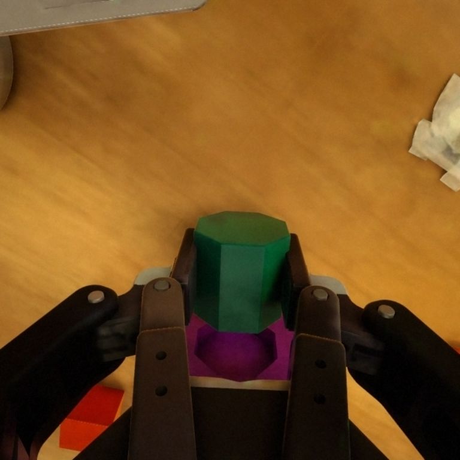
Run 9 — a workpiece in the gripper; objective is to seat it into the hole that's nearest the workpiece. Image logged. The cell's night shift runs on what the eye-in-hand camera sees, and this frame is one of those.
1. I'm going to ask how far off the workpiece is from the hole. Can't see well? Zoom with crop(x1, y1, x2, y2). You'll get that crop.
crop(100, 180, 330, 410)
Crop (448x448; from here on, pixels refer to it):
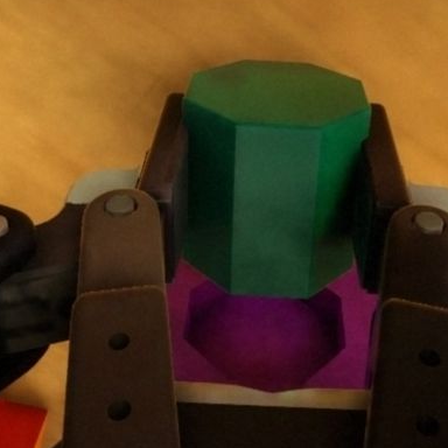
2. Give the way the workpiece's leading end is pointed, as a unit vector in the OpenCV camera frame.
[-0.04, 0.93, 0.36]
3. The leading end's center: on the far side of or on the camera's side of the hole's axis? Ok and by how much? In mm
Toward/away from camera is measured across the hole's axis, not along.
Far side, 0.5 mm
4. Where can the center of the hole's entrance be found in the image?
(266, 316)
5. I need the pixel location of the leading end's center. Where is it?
(269, 244)
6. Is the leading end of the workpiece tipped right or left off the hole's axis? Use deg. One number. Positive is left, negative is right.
-1
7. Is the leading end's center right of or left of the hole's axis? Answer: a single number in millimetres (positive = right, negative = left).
-0.5
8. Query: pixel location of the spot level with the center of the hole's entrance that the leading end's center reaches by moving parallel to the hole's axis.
(264, 315)
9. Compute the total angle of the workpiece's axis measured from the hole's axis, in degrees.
5 degrees
